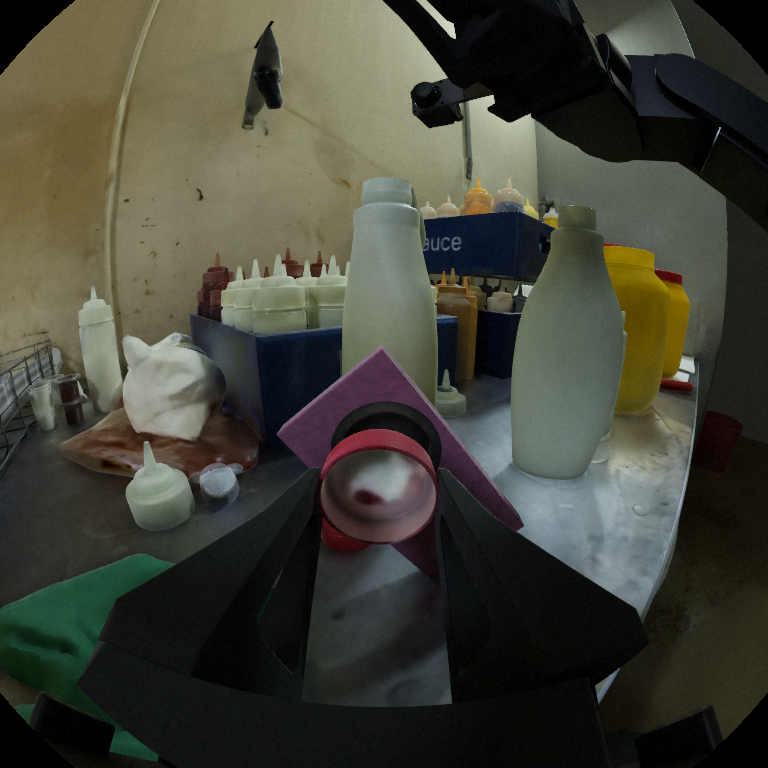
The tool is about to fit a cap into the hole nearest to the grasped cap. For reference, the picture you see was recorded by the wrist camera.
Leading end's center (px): x=378, y=476
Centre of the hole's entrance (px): x=386, y=453
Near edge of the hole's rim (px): x=388, y=412
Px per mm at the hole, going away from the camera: 2.0
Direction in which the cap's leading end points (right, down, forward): [0.00, -0.28, 0.96]
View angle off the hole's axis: 29°
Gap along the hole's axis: 33.0 mm
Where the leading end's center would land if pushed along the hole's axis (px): x=381, y=435
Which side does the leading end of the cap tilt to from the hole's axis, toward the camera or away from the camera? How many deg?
1° away
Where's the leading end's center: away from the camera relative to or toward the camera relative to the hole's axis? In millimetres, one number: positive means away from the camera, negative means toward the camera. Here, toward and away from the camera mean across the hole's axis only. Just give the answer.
-9.0
